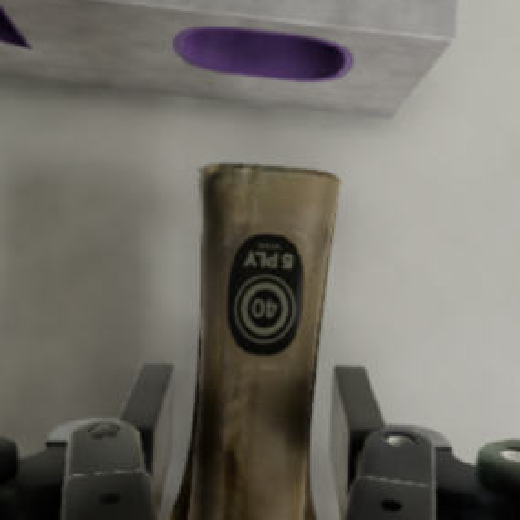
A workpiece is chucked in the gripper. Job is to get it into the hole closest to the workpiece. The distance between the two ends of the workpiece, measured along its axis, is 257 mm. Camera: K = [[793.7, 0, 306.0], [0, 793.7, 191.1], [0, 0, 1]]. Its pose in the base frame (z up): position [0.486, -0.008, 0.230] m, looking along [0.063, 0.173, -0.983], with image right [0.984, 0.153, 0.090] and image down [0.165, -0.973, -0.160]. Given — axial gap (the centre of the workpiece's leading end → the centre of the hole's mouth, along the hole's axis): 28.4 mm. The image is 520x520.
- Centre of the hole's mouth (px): (264, 56)
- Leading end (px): (270, 171)
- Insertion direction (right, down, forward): [0.09, -0.98, 0.17]
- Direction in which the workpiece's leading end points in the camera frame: [0.08, -0.99, 0.14]
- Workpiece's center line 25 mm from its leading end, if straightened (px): (260, 277)
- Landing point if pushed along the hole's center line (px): (281, 57)

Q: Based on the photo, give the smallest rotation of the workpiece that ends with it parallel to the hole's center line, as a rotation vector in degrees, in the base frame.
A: [-1, 0, 0]

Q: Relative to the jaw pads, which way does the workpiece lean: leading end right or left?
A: Right

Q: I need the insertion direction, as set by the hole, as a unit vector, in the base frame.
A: [-0.07, 1.00, 0.00]

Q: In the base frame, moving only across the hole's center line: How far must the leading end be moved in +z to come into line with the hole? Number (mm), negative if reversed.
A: -1
